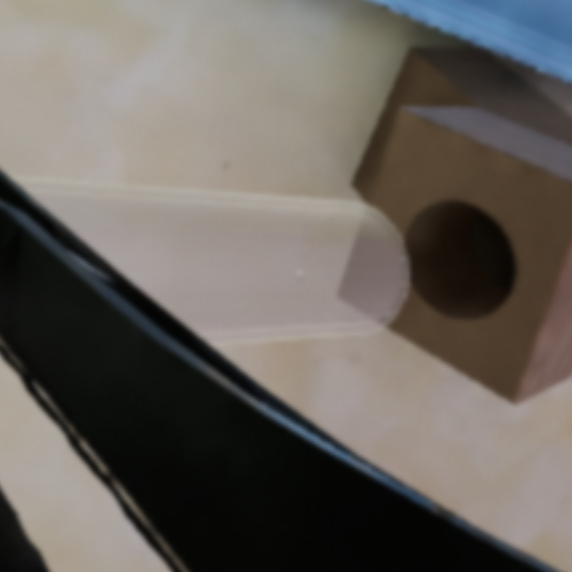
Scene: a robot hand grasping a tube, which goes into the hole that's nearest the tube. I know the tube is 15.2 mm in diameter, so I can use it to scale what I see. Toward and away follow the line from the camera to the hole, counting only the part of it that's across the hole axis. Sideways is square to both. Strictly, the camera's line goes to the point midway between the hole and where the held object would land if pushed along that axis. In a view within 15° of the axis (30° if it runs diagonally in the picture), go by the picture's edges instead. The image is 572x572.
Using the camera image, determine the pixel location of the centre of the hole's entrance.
(457, 259)

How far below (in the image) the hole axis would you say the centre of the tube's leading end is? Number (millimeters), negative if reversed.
-1.8

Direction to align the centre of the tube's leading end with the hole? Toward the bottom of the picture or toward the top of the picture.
down

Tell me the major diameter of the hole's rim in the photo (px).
125 px

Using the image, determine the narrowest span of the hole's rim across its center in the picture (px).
106 px

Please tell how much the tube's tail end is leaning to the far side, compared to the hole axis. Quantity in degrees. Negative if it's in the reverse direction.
1

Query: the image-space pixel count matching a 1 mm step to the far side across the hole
6.8

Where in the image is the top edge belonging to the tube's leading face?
(337, 202)

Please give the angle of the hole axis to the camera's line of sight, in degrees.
25 degrees

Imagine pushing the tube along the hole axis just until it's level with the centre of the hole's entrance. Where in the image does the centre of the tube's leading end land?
(451, 246)

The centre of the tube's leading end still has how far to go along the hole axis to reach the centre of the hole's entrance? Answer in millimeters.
28.0 mm

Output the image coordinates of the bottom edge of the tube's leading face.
(367, 333)

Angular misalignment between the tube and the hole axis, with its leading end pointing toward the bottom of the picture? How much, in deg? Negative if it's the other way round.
6

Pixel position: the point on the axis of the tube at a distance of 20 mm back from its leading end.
(252, 266)

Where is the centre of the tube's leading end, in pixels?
(351, 266)

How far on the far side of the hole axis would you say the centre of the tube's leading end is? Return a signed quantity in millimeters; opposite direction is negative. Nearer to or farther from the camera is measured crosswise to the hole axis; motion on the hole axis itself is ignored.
0.3
